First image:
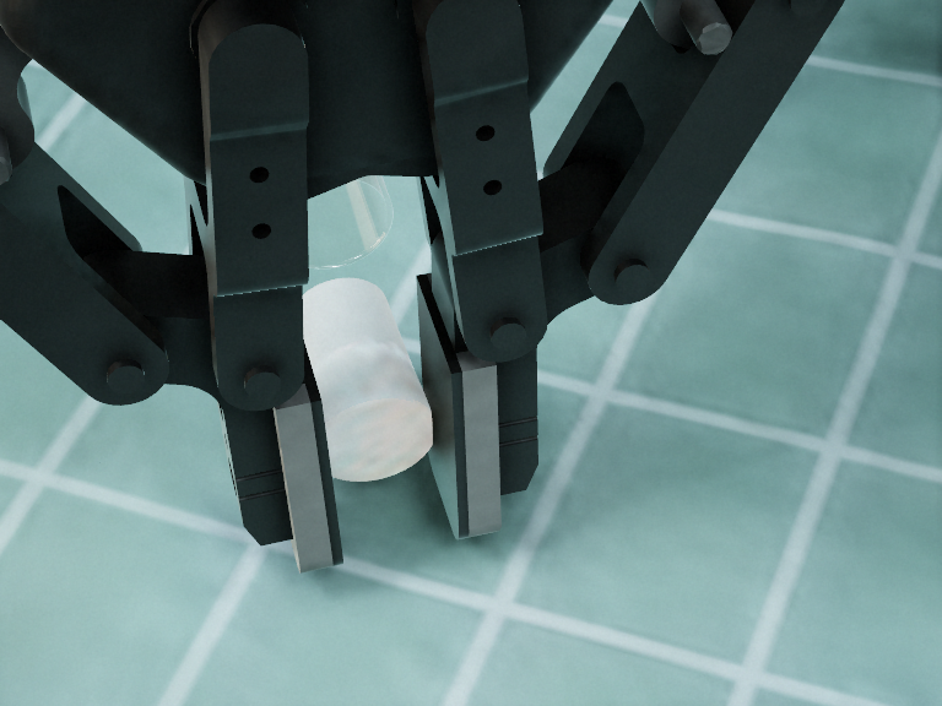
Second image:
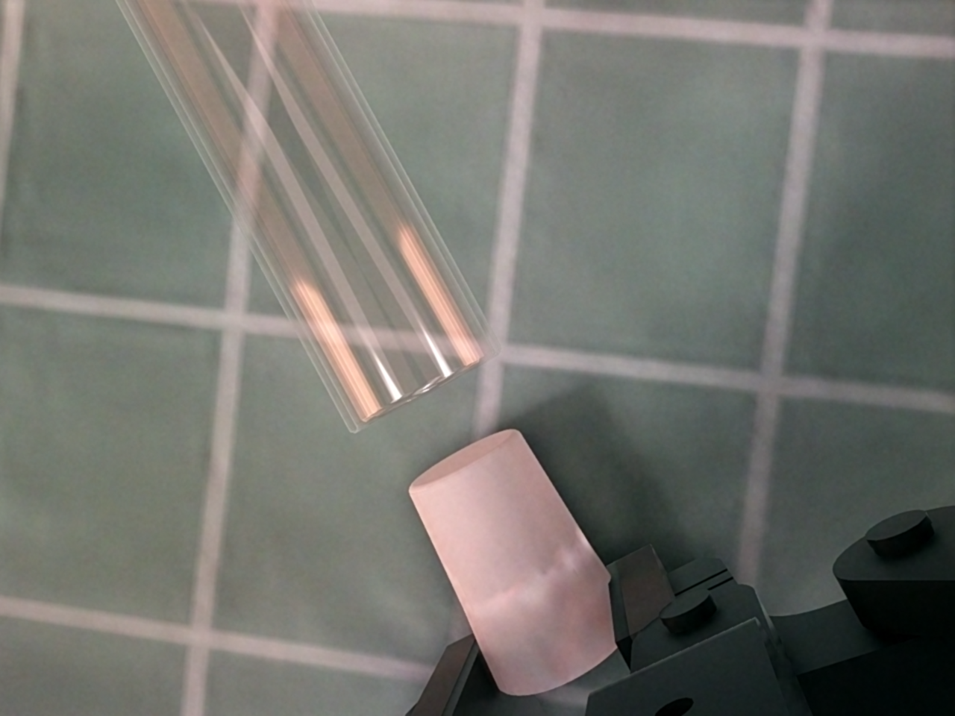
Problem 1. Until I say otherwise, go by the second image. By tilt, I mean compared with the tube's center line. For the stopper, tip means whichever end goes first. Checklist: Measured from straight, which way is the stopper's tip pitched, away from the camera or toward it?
The tip is pitched 4° toward the camera.
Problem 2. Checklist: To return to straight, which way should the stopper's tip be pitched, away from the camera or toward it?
The tip should be pitched 4° away from the camera.
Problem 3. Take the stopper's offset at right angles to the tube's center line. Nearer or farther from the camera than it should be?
farther
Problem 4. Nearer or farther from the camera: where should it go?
nearer
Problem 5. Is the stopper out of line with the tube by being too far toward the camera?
No
